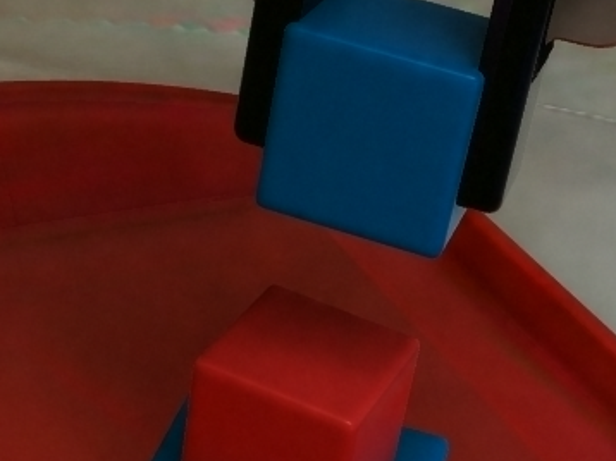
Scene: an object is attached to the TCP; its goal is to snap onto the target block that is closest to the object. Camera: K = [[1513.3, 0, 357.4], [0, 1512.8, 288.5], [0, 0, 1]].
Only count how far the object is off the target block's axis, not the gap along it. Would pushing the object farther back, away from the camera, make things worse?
Yes
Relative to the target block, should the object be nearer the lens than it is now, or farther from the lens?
Nearer
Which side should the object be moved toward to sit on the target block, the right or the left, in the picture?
left
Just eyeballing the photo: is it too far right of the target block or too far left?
It's too far right.
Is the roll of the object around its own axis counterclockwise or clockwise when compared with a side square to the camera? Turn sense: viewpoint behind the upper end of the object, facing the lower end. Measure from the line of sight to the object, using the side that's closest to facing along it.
Clockwise
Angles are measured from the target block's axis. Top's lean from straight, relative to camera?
5° away from the camera.
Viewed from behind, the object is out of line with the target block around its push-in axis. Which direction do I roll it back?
Clockwise
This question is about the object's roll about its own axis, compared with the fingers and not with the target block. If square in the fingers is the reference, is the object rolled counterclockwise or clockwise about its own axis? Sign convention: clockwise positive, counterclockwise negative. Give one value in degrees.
+1
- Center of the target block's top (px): (311, 348)
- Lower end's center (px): (369, 200)
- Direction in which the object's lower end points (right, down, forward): [-0.19, 0.87, 0.46]
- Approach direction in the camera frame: [-0.16, 0.82, 0.54]
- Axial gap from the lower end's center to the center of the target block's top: 28.9 mm
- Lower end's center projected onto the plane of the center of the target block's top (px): (341, 349)
